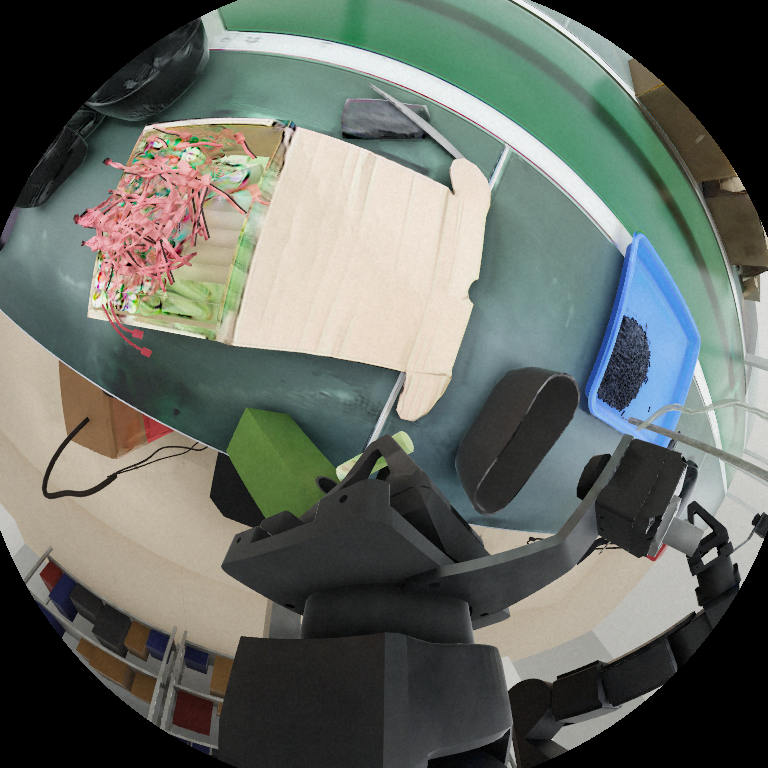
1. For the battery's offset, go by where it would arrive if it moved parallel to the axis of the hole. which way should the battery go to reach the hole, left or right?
left
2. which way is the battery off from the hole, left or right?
right
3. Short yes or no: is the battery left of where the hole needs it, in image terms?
No
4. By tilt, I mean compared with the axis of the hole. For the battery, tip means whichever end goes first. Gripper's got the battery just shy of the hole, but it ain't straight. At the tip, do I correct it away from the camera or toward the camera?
Toward
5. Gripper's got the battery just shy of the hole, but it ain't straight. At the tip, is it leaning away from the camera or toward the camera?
Away
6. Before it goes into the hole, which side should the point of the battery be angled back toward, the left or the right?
It should be angled back toward the right.
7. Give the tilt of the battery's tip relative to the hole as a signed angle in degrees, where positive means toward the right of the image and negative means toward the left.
-24°
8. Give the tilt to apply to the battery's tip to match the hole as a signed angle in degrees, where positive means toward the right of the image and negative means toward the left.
+24°
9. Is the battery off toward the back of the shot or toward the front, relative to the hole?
Toward the back
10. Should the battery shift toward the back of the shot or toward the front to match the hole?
Toward the front
